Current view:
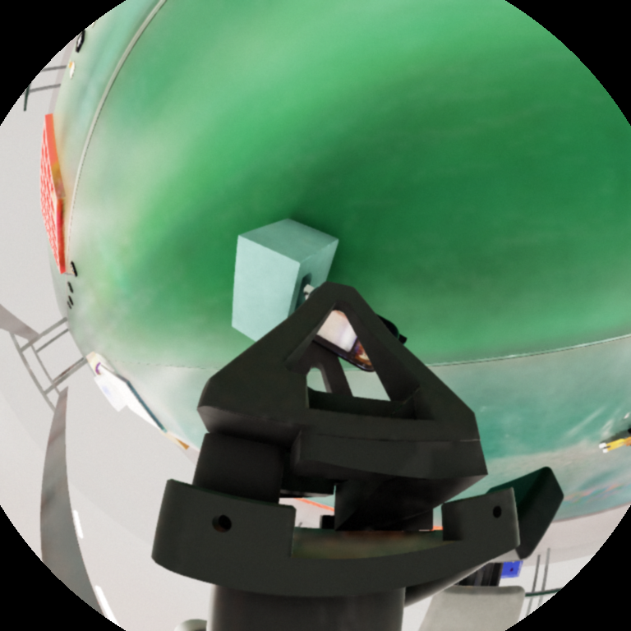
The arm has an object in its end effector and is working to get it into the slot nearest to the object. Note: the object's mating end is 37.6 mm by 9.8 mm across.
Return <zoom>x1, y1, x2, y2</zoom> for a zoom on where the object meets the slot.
<zoom>230, 210, 380, 360</zoom>
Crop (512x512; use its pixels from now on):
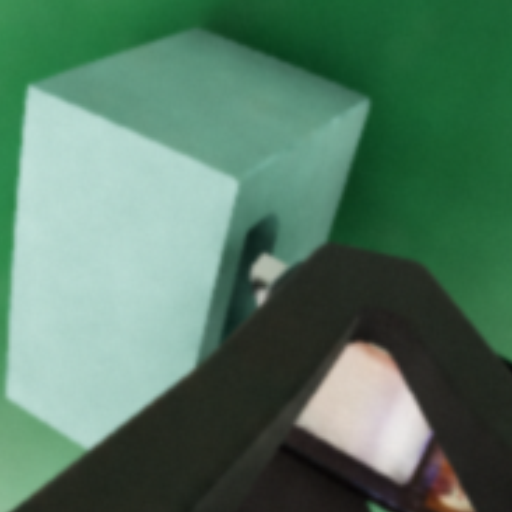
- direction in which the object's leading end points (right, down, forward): [-0.85, -0.47, 0.23]
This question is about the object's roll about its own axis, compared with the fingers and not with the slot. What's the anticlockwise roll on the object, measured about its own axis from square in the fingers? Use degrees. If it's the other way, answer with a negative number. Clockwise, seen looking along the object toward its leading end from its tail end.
9
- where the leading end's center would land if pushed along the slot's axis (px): x=230, y=319
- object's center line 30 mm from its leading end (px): x=423, y=425
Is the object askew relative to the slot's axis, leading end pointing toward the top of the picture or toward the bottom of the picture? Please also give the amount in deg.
up, 1°
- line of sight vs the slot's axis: 73°
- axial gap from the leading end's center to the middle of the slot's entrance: 2.6 mm
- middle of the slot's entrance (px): x=238, y=323
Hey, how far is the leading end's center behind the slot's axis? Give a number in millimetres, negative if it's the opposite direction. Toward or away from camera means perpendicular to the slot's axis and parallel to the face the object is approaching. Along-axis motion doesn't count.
-5.0
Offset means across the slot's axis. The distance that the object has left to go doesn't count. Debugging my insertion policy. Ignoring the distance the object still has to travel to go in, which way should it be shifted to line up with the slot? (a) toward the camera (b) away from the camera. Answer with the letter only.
b
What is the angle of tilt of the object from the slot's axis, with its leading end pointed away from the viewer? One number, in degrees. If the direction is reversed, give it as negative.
0
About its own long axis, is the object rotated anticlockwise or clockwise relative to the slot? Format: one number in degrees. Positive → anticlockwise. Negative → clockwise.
15
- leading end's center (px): x=245, y=327
